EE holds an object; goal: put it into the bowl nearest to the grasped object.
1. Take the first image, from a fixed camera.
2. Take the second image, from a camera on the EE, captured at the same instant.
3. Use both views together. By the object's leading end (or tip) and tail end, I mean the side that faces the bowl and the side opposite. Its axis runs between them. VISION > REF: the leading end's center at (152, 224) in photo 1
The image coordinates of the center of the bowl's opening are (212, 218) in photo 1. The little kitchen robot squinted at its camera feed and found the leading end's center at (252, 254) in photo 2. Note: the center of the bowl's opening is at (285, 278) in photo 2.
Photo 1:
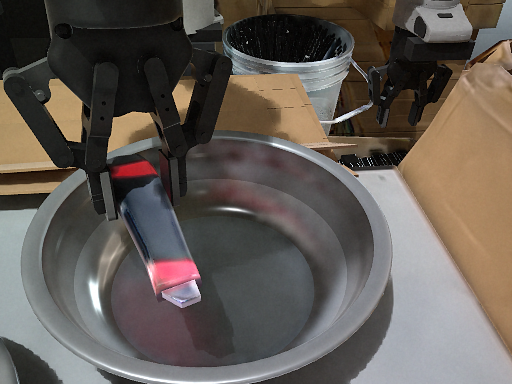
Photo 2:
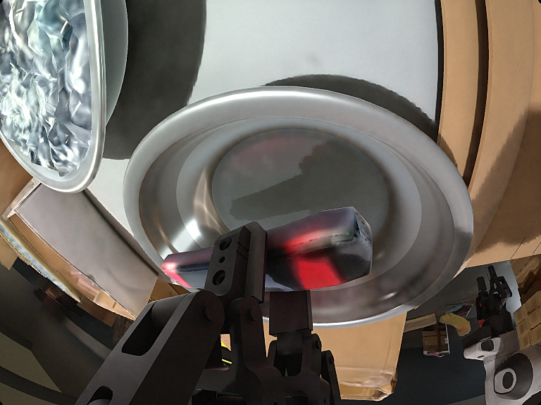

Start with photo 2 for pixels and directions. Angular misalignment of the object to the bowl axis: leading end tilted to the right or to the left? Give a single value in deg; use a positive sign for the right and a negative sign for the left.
1.3
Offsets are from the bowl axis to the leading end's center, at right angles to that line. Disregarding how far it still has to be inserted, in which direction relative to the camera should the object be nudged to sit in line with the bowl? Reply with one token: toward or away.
away
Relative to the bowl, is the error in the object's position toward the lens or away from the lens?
Toward the lens
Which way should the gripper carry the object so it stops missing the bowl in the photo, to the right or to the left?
It should carry it to the right.
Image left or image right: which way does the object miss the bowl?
Image left
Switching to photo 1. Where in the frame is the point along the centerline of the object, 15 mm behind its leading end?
(149, 208)
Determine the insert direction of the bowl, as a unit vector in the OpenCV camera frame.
[-0.03, 0.79, 0.61]
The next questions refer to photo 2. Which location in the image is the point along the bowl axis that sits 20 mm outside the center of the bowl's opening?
(281, 303)
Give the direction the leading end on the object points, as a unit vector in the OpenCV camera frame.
[0.22, -0.68, 0.70]
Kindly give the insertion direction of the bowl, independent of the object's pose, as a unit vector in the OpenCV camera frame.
[0.19, -0.68, 0.71]
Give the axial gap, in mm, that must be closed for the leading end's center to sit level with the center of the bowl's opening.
8 mm
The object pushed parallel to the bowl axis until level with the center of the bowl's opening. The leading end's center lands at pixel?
(255, 243)
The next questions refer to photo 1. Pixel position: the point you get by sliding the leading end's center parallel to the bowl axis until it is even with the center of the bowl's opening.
(153, 232)
